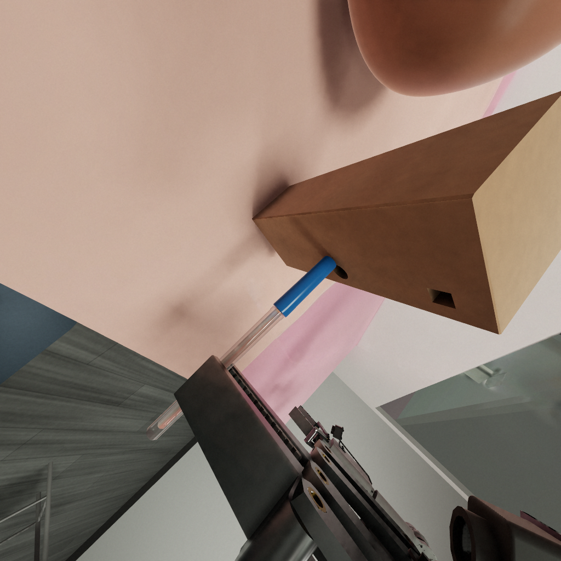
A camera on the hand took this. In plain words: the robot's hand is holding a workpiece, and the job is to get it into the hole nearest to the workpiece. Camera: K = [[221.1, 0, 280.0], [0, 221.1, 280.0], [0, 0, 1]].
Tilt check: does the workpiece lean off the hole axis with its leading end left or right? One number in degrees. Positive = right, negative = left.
1.2
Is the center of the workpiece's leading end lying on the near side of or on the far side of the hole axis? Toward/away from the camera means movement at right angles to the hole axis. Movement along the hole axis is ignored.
near side
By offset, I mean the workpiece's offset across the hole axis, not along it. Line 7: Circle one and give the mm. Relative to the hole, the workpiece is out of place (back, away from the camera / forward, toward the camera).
Forward, toward the camera, 3.5 mm
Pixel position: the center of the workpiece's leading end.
[331, 260]
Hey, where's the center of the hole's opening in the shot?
[339, 271]
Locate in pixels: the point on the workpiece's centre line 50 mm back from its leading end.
[266, 322]
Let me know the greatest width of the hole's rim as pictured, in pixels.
20 px
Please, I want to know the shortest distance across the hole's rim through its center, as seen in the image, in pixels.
8 px
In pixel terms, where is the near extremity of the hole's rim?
[342, 269]
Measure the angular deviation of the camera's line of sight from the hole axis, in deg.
67.0°
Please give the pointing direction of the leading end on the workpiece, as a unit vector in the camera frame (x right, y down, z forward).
[0.72, -0.67, 0.18]
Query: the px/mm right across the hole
1.7
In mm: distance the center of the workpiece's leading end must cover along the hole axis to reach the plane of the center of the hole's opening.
0.2 mm
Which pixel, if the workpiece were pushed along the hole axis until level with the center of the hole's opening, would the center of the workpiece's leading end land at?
[331, 260]
